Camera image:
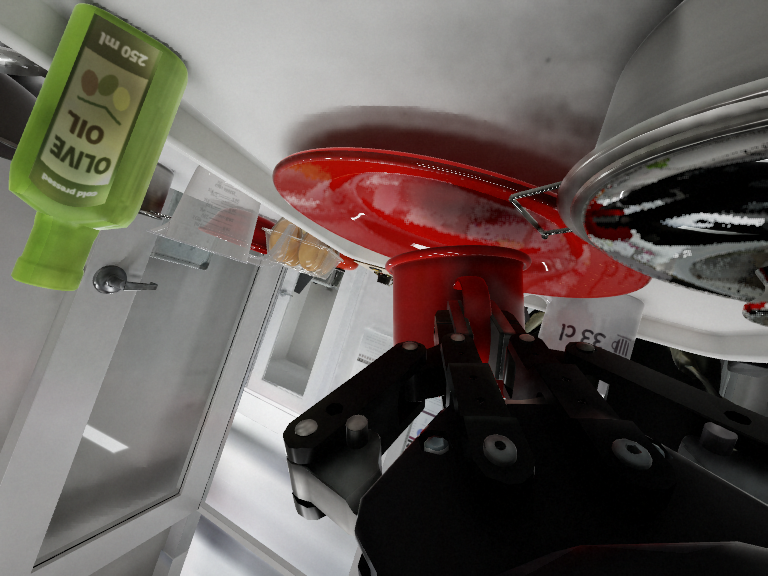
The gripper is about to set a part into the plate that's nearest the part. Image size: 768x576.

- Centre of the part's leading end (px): (455, 261)
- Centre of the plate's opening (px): (444, 247)
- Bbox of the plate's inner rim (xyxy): [288, 163, 640, 296]
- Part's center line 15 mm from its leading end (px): (455, 283)
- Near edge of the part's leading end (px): (462, 243)
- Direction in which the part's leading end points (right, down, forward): [0.01, -0.99, 0.12]
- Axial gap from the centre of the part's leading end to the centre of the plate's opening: 15.0 mm
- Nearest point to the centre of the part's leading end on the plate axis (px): (438, 265)
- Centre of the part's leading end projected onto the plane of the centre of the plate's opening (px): (461, 239)
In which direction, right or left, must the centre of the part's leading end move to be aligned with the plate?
Left
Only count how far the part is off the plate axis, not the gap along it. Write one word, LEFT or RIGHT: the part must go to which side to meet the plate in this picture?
LEFT
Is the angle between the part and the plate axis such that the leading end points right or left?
Left
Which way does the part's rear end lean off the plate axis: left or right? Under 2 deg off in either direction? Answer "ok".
Right
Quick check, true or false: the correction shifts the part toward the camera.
False
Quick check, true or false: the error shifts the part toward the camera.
True
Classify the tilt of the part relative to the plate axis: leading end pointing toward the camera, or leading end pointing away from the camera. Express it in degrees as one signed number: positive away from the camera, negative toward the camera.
1.0
